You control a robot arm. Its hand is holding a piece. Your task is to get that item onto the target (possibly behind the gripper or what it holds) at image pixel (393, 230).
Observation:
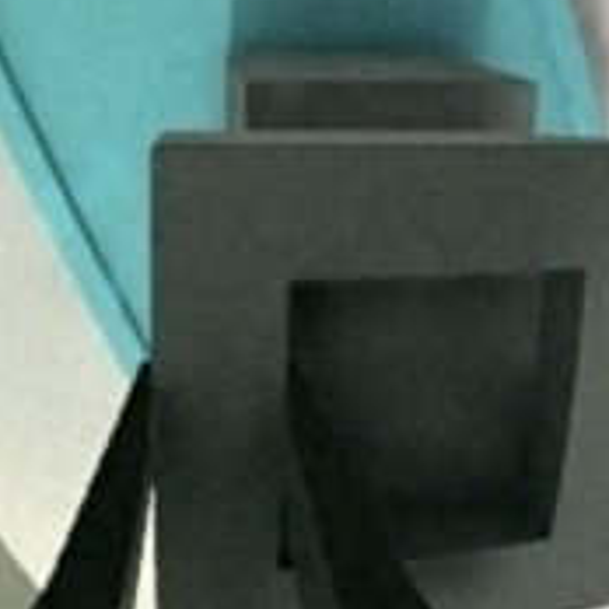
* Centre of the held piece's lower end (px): (336,306)
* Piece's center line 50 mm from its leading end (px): (388,368)
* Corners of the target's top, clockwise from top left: (243,80), (540,81), (510,353), (240,371)
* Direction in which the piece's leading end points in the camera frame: [-0.02, -0.03, 1.00]
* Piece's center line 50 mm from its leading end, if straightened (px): (385,408)
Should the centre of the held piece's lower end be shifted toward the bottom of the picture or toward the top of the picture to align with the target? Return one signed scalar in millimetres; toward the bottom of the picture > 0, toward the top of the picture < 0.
-8
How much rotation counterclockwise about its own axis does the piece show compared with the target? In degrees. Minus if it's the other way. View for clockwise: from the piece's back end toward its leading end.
-1
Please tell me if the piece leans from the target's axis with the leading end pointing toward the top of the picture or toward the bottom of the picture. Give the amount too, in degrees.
Down, 10°
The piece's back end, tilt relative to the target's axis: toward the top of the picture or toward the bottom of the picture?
Up
